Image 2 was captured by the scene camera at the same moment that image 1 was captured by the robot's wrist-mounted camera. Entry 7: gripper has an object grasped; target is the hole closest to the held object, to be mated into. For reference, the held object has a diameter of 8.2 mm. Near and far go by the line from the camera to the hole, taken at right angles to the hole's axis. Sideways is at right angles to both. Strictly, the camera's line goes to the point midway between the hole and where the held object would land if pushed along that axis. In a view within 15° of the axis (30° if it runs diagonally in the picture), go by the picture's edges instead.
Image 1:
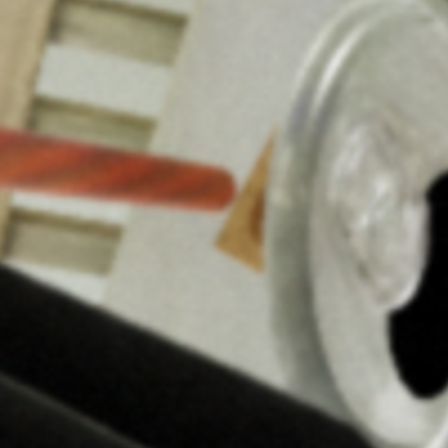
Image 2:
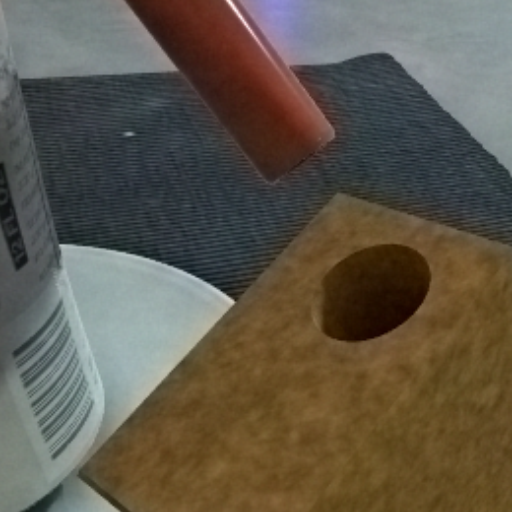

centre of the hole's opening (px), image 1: [276, 210]
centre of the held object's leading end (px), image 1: [215, 189]
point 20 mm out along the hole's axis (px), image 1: [196, 167]
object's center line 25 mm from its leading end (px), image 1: [156, 181]
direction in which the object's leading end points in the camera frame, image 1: [0.40, 0.12, 0.91]
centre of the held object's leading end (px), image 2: [303, 160]
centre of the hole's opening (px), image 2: [370, 290]
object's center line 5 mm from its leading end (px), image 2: [269, 115]
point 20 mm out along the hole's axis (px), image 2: [285, 142]
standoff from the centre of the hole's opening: 16 mm
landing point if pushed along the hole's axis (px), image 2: [366, 272]
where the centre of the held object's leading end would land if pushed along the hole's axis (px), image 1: [278, 223]

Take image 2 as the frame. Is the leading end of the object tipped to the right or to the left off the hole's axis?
right

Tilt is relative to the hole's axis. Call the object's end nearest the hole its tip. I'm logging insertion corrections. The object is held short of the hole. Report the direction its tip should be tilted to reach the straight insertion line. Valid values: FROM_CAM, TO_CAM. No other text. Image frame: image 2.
FROM_CAM

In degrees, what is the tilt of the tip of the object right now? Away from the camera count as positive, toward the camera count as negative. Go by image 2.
-33°

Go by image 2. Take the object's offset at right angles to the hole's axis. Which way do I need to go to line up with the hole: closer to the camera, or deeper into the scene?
Closer to the camera.

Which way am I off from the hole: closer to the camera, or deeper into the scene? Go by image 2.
Deeper into the scene.
